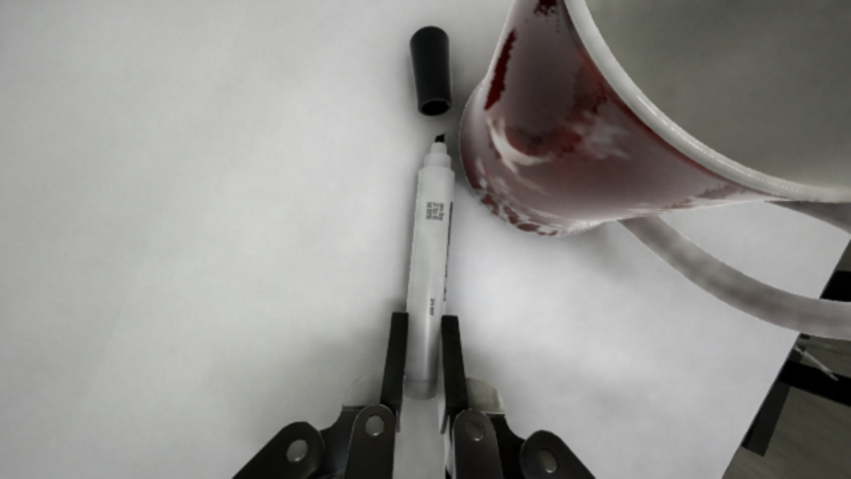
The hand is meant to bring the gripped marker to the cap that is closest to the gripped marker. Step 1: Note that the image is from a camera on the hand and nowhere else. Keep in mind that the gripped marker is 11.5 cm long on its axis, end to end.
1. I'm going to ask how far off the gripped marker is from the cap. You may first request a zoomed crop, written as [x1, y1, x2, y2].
[390, 80, 530, 220]
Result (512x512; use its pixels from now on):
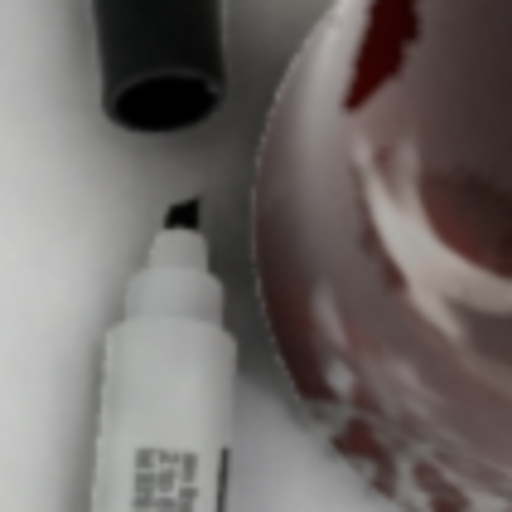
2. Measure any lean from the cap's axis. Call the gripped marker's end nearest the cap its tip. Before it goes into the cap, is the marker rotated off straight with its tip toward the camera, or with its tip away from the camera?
It's rotated with its tip away from the camera.
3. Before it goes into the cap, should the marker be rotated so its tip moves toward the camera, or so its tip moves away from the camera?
It should be rotated so its tip moves toward the camera.
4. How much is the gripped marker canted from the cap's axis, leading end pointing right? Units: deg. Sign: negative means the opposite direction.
8
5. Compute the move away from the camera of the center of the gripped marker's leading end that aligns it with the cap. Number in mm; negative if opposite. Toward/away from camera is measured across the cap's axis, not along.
-1.7
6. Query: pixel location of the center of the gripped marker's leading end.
[187, 200]
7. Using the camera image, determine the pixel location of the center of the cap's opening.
[164, 102]
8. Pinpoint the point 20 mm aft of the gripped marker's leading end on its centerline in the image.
[175, 346]
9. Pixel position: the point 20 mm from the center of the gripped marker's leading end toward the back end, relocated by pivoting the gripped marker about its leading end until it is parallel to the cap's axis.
[198, 351]
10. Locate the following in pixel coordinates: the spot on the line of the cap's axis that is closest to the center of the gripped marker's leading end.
[171, 196]
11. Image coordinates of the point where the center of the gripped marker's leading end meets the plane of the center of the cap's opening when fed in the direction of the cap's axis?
[180, 107]
